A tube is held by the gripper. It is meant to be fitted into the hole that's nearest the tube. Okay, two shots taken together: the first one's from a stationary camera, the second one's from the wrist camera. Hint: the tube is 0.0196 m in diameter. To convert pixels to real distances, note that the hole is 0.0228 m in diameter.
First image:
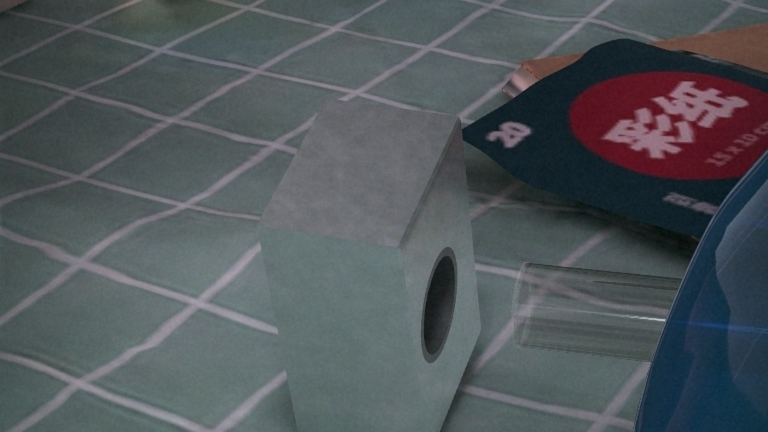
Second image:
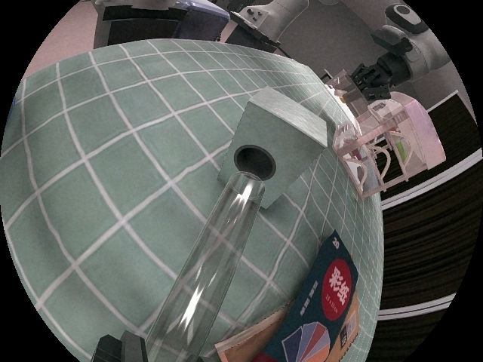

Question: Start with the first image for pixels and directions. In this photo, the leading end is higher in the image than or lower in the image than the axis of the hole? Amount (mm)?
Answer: Higher, 3.1 mm

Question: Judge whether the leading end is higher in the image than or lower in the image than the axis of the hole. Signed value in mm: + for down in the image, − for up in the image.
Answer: -3.1

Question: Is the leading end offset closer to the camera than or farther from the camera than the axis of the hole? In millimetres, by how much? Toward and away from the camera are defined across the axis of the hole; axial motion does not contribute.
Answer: Farther, 0.2 mm

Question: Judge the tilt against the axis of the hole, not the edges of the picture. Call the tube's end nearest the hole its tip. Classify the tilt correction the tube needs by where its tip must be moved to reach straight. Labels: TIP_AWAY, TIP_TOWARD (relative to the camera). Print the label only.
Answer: TIP_AWAY
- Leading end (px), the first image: (520, 304)
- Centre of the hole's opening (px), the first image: (439, 305)
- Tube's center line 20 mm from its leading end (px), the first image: (608, 314)
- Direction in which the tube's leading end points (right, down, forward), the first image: [-0.96, -0.09, 0.27]
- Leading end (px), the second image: (247, 185)
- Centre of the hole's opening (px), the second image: (254, 164)
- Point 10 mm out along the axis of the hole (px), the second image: (248, 174)
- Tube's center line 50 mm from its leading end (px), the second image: (204, 280)
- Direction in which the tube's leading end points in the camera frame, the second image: [0.33, -0.69, 0.65]
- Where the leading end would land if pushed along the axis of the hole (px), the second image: (259, 164)
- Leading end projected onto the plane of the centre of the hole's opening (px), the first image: (442, 291)
